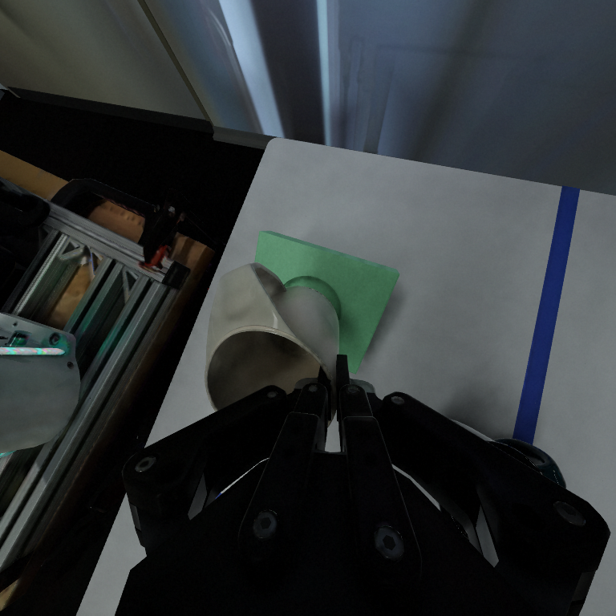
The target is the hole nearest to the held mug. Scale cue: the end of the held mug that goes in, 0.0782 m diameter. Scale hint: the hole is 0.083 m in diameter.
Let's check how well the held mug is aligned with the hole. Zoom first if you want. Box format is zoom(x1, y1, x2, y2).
zoom(200, 210, 410, 420)
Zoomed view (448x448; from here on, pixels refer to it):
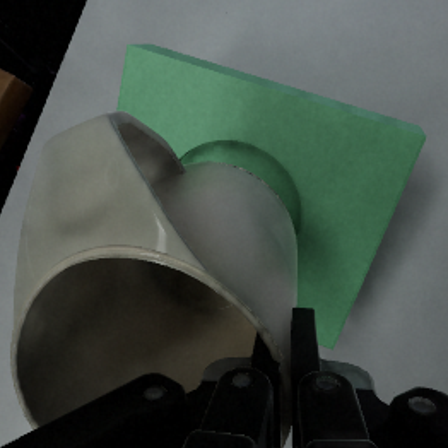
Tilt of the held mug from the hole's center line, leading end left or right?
left
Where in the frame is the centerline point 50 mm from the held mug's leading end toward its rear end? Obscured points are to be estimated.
(187, 292)
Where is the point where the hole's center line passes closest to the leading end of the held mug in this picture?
(200, 249)
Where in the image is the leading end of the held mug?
(213, 239)
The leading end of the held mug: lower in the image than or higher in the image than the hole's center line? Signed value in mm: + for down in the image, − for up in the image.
-5.5
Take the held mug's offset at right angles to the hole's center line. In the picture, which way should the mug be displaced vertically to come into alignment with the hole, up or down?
Down
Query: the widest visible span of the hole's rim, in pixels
143 px
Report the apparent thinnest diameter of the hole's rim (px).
128 px
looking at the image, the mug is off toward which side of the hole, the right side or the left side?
the right side
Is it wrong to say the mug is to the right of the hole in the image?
No
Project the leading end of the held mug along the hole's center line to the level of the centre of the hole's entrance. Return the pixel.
(240, 202)
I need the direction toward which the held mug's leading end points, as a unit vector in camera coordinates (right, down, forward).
[0.15, -0.33, 0.93]
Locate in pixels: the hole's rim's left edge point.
(163, 204)
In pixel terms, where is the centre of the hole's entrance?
(229, 210)
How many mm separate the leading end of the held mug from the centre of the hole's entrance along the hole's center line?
54.7 mm
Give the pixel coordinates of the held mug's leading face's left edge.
(135, 234)
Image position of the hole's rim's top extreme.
(229, 139)
